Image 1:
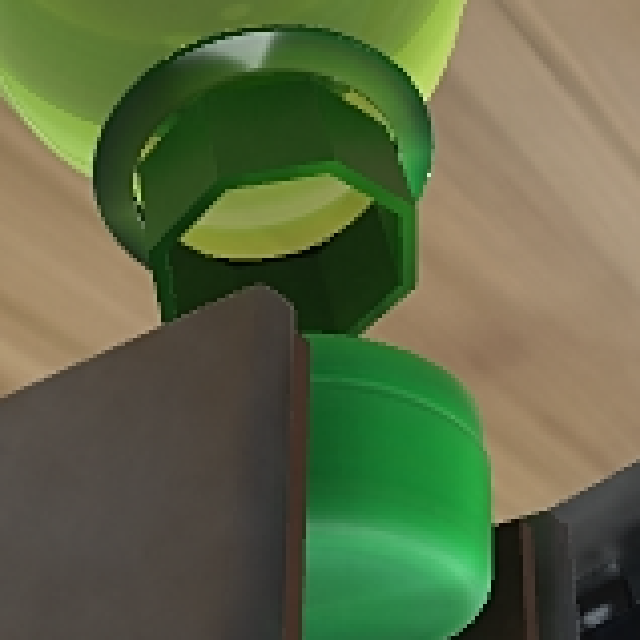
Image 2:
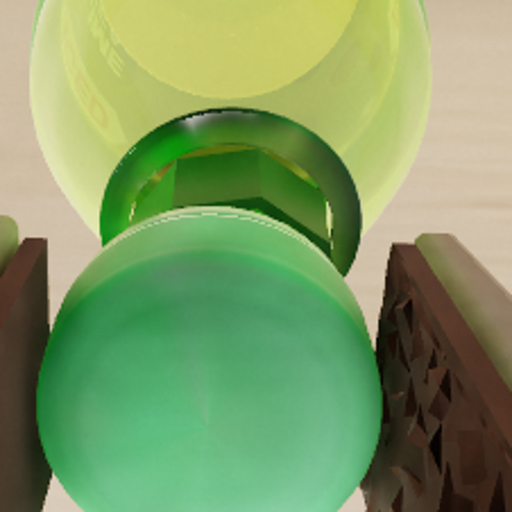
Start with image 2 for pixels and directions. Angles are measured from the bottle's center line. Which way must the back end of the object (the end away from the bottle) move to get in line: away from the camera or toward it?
Away from the camera

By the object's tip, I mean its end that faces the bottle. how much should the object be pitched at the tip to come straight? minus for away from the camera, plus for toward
+13°

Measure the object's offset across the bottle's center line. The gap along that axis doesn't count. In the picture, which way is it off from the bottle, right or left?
left

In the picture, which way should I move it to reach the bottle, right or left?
right

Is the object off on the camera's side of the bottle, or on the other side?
the camera's side

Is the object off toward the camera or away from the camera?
toward the camera

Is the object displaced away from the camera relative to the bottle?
No
